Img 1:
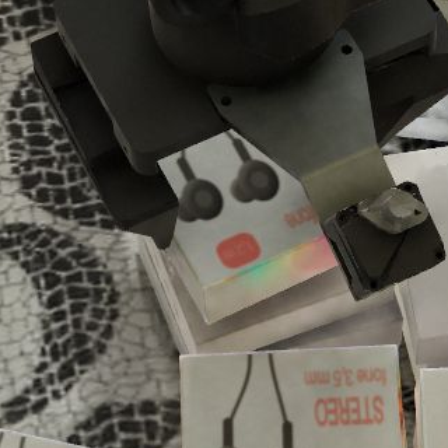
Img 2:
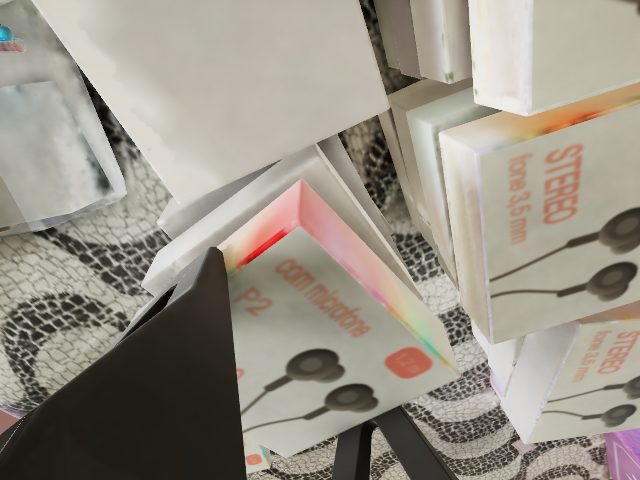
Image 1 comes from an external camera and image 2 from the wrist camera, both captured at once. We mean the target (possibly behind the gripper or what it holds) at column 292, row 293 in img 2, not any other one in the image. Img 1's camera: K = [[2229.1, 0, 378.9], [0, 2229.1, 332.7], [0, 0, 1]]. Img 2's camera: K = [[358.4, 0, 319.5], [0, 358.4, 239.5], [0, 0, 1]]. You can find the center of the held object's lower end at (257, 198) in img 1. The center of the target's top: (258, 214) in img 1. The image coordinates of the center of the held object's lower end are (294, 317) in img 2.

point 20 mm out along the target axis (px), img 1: (258, 189)
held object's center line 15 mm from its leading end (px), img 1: (255, 175)
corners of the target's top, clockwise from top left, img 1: (121, 156), (315, 91), (396, 273), (197, 343)
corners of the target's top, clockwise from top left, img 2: (140, 286), (318, 156), (423, 299), (273, 388)
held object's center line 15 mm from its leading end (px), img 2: (292, 352)
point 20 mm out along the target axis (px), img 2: (295, 331)
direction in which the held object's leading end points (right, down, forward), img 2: [-0.02, -0.56, 0.83]
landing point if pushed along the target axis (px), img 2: (292, 294)
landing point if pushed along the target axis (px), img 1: (257, 214)
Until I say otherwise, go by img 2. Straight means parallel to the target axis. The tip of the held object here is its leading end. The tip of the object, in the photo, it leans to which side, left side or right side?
right
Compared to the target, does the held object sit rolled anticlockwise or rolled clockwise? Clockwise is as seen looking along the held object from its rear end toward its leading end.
anticlockwise
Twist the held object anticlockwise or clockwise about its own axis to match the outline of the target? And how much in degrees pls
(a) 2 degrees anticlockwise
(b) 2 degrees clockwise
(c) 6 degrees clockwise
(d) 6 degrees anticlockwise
c
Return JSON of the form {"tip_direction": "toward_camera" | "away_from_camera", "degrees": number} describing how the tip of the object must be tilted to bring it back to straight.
{"tip_direction": "away_from_camera", "degrees": 5}
